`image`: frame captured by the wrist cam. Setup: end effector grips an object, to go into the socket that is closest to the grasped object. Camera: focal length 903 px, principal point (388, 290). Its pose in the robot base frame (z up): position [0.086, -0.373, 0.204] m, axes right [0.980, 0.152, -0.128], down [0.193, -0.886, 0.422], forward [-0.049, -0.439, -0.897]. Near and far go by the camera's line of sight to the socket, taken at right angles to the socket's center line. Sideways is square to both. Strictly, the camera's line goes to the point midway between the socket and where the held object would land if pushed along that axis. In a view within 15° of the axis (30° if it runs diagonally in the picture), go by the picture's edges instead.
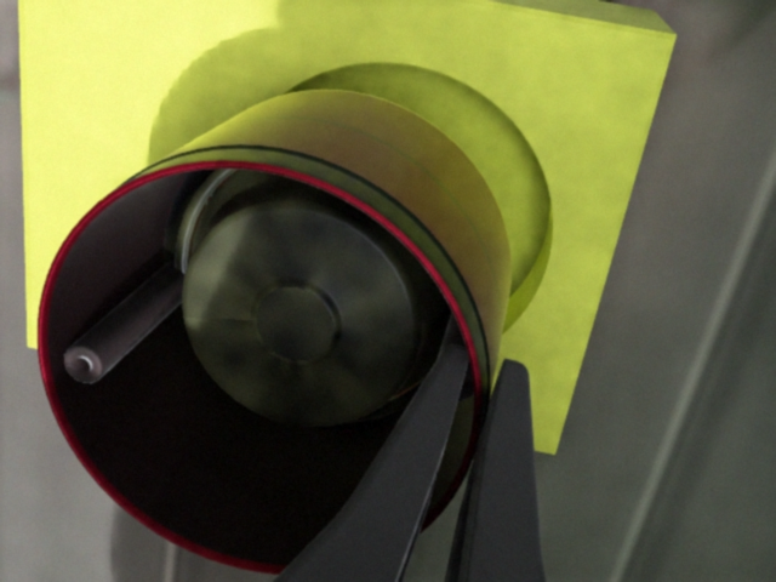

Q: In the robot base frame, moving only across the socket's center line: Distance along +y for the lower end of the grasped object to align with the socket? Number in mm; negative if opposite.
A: +1.7
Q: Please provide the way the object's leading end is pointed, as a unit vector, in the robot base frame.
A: [0.07, -0.03, -1.00]
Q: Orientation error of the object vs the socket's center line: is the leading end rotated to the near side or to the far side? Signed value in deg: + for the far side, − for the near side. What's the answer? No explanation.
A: +1
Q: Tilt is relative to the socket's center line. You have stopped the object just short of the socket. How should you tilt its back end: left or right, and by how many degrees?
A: Right, 5°
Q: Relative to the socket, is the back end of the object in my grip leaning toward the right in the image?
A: No
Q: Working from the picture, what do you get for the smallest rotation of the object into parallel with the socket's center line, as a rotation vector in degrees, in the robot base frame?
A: [2, 4, 0]
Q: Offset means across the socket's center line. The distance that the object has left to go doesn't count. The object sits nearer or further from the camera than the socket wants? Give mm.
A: Further, 3.1 mm.
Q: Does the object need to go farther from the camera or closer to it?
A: Closer to the camera, by 3.1 mm.
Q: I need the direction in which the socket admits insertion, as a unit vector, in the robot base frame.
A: [0.00, 0.00, -1.00]
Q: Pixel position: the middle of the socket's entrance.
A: (385, 229)
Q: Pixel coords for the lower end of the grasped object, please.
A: (338, 262)
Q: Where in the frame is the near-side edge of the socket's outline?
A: (449, 76)
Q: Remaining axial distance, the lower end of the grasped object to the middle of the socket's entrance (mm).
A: 16.5 mm
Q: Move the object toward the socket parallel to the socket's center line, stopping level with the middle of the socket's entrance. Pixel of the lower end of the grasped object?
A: (352, 230)
